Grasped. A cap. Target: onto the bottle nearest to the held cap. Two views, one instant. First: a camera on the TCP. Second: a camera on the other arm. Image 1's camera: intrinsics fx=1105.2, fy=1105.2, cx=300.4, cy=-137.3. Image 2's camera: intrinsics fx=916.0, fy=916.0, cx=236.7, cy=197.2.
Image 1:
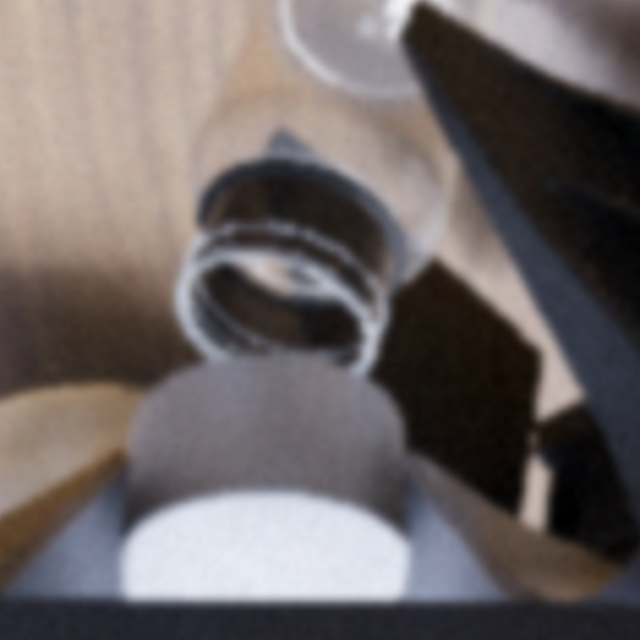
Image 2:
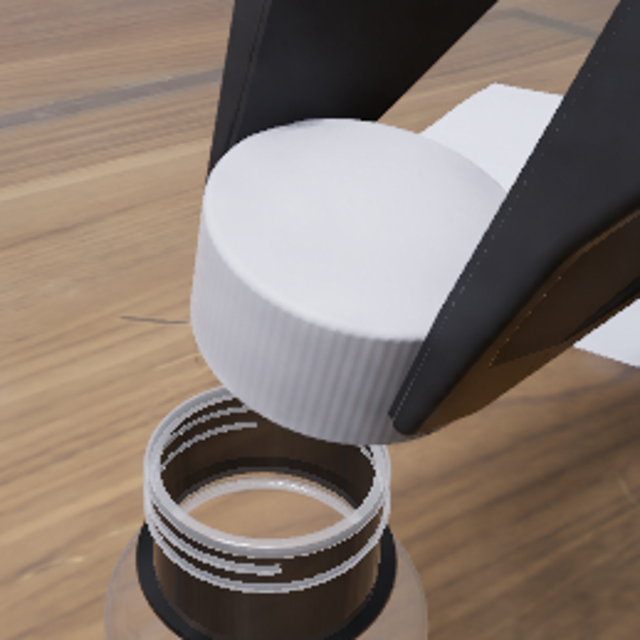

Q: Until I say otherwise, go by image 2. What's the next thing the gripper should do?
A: Tilt the cap's tail end 8° left and 13° to the far side, pivoting on its leading end. Move the cap 8.9 mm left. Then push it straight on.
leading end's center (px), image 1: x=273, y=432
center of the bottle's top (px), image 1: x=273, y=327
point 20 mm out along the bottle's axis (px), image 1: x=235, y=448
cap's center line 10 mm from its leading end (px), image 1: x=272, y=508
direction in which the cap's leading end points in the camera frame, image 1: [-0.01, -0.54, 0.84]
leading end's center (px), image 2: x=339, y=328
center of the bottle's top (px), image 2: x=266, y=453
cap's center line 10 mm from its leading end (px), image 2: x=355, y=269
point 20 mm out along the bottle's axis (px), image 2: x=267, y=327
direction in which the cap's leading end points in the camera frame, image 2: [-0.11, 0.77, 0.63]
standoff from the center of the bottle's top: 20.4 mm
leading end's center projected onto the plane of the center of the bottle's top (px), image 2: x=333, y=457
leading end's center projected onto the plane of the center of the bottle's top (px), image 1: x=309, y=307
